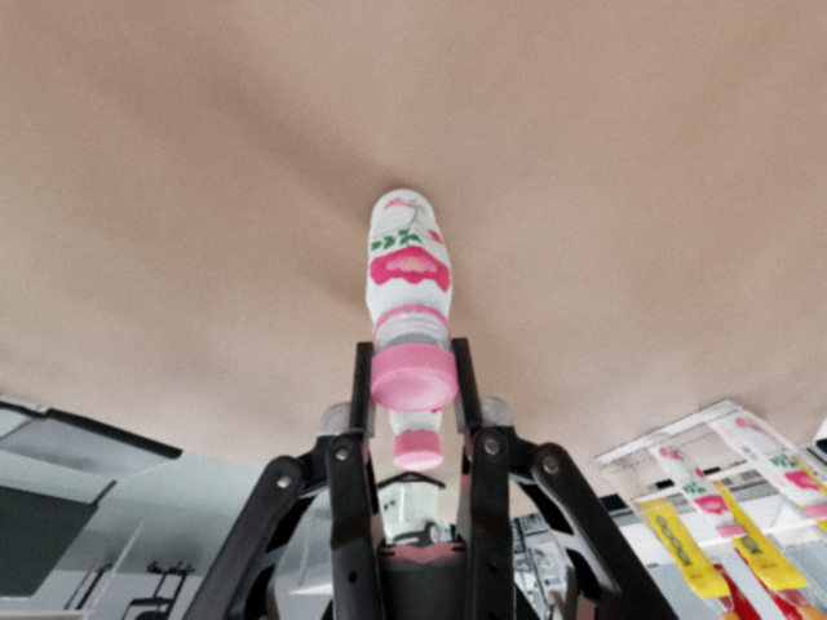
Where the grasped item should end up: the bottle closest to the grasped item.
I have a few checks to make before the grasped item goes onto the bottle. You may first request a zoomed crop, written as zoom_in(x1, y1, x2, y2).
zoom_in(340, 280, 480, 420)
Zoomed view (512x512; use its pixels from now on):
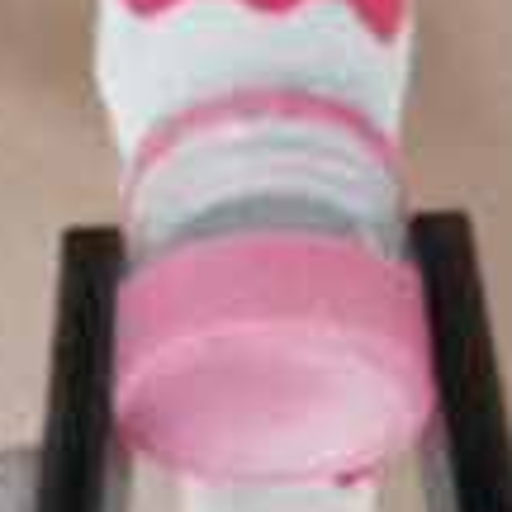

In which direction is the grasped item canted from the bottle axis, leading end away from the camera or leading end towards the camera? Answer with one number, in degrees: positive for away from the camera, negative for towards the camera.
-6

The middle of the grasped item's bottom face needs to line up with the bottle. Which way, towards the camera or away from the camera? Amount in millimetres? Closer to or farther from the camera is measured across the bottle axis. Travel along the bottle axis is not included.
0 mm

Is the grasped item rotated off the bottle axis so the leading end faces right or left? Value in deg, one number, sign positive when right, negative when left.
1

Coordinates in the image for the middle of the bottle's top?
(269, 277)

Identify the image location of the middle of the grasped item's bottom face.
(270, 328)

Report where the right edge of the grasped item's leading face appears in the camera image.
(433, 319)

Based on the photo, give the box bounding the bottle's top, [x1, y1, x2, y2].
[138, 181, 398, 358]

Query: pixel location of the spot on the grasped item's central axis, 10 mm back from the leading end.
(273, 402)

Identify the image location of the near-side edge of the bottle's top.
(262, 181)

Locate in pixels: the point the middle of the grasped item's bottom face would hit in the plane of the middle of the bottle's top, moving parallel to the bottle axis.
(266, 275)

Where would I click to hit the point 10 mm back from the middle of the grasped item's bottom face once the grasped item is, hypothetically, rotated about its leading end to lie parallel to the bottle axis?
(275, 397)
